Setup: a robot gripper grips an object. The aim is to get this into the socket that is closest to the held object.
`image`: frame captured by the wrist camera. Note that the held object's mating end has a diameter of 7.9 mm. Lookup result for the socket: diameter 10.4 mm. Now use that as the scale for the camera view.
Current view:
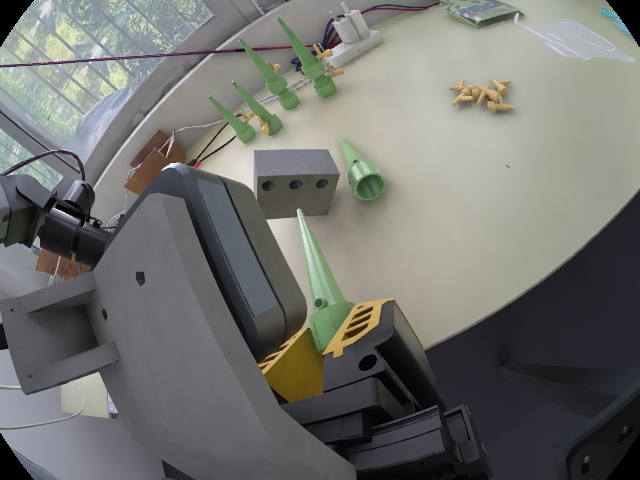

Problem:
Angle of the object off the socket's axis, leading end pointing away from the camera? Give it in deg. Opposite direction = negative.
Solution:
-1
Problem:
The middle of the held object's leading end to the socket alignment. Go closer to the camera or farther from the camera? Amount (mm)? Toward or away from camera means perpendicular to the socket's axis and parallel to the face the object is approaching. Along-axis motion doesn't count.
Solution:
1.6 mm closer
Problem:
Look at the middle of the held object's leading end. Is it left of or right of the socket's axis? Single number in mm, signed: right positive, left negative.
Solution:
-3.1
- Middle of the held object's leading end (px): x=298, y=209
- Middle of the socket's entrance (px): x=295, y=184
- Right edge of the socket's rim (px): x=301, y=182
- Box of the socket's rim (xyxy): [289, 179, 301, 189]
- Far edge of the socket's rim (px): x=296, y=189
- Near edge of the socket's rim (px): x=294, y=180
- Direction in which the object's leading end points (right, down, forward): [-0.28, -0.79, 0.55]
